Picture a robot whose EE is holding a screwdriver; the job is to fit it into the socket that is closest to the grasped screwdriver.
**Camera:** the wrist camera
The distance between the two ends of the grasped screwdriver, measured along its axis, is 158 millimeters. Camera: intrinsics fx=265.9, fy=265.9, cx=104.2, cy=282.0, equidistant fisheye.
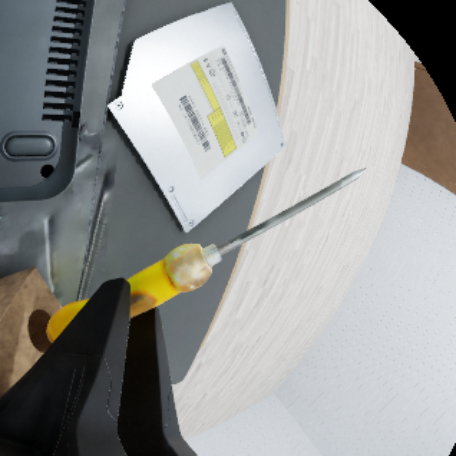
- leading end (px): (55, 335)
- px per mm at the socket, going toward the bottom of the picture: 1.9
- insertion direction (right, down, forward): [-0.89, 0.22, 0.41]
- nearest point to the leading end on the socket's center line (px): (53, 329)
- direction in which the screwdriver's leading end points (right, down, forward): [-0.77, 0.44, 0.47]
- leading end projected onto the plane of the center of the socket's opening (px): (44, 336)
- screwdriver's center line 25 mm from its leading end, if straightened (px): (98, 328)
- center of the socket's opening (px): (42, 330)
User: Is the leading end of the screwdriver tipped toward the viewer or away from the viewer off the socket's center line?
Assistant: away
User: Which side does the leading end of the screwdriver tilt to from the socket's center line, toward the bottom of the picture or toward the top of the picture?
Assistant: down
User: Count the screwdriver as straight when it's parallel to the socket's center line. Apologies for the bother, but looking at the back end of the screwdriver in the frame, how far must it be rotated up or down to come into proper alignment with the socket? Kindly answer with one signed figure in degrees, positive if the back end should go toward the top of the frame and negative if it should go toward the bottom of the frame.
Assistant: -13°
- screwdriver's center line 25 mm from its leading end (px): (92, 317)
